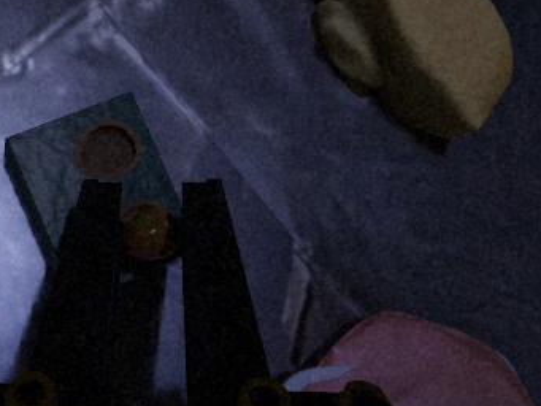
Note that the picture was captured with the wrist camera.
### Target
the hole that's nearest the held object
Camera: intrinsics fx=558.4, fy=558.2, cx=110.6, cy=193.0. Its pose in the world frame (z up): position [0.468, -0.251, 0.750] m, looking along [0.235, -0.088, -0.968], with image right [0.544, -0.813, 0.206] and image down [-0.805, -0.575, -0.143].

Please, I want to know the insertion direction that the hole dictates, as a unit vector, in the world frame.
[0.00, 0.00, -1.00]
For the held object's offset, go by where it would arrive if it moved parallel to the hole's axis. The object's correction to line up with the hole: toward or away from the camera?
Away
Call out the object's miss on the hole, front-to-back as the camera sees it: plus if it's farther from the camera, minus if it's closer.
-5.5 mm
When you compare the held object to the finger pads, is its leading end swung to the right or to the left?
Left
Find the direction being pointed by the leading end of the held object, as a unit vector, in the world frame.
[-0.17, -0.15, -0.97]
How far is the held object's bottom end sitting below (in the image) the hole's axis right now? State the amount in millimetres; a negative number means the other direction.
+2.9
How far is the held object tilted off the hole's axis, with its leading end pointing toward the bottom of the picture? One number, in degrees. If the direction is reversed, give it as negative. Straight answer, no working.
+13
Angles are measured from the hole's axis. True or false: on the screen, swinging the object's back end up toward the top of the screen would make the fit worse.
True
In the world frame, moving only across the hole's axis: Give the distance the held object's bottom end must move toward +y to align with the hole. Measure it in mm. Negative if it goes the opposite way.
-1.3
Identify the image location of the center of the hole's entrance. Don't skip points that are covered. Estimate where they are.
[142, 230]
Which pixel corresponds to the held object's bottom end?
[150, 236]
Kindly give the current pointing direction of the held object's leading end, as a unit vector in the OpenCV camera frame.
[-0.18, 0.36, 0.91]
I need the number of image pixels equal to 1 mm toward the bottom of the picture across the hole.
2.7
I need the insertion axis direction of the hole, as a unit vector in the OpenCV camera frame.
[-0.21, 0.14, 0.97]
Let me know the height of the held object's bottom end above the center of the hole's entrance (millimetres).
25.6 mm
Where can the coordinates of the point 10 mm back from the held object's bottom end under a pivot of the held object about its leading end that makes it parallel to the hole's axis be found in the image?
[158, 234]
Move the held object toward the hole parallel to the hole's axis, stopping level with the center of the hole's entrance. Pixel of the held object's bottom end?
[131, 241]
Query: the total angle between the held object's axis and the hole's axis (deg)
13°
